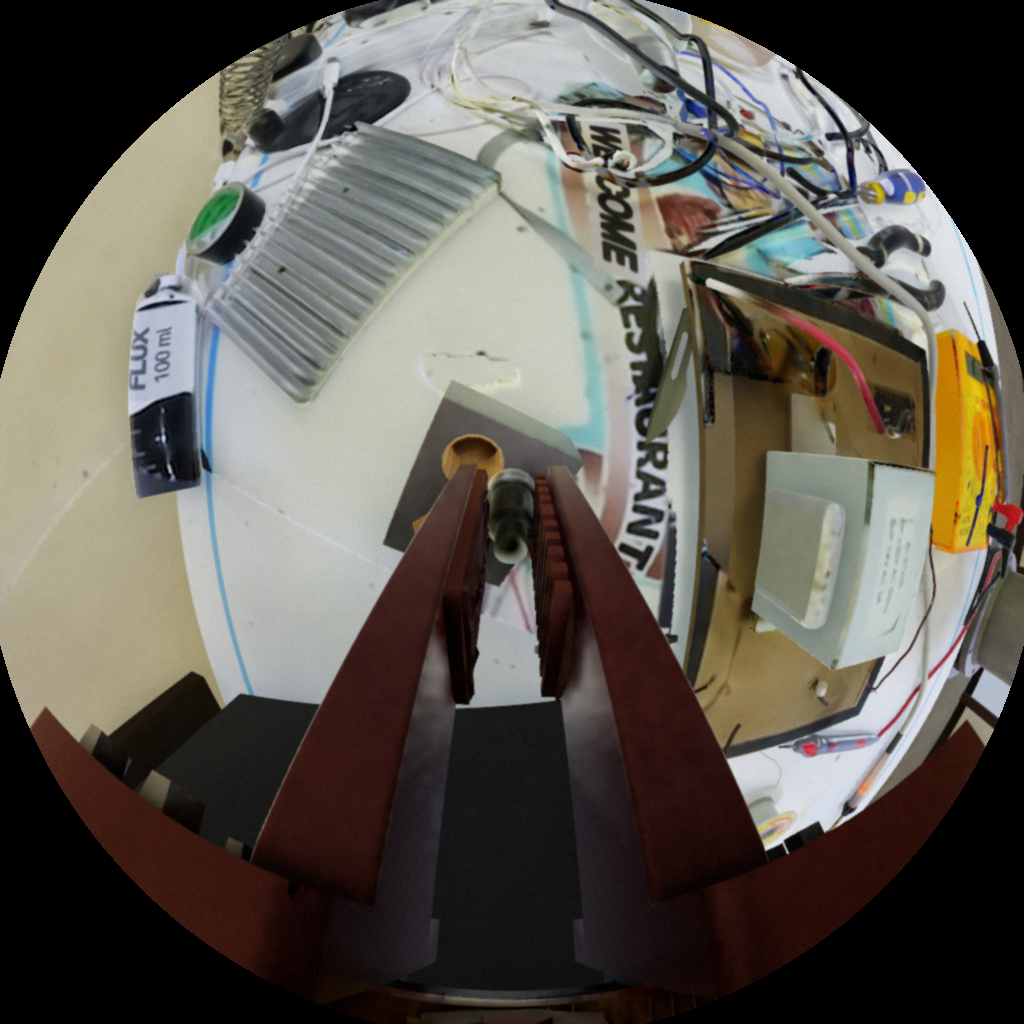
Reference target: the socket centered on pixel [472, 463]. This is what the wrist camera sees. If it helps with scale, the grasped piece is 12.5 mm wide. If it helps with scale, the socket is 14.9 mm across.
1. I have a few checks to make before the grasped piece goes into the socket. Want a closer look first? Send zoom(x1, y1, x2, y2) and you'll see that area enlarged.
zoom(400, 400, 610, 610)
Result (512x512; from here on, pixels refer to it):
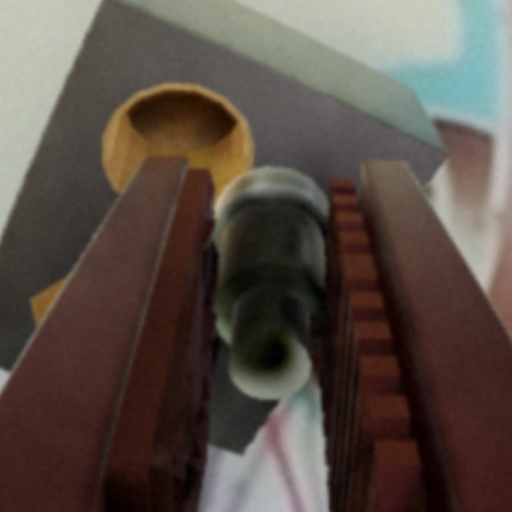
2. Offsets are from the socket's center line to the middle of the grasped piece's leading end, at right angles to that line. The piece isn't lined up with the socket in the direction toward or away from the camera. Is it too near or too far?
Too far
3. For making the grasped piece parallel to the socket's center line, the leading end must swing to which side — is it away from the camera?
No
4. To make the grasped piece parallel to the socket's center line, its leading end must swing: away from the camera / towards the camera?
Towards
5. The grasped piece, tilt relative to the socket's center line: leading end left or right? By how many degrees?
4° right
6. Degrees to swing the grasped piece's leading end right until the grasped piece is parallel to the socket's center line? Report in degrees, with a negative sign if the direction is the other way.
-4
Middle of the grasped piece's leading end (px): (272, 216)
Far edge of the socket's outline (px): (180, 216)
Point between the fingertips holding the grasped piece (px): (272, 276)
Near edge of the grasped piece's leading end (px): (273, 162)
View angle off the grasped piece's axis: 26°
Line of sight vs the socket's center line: 25°
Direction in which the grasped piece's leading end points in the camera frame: [0.01, -0.49, 0.87]
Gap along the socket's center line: 2.6 mm
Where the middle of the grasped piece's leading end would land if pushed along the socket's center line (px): (271, 205)
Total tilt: 5°
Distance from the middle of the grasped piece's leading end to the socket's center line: 12.0 mm
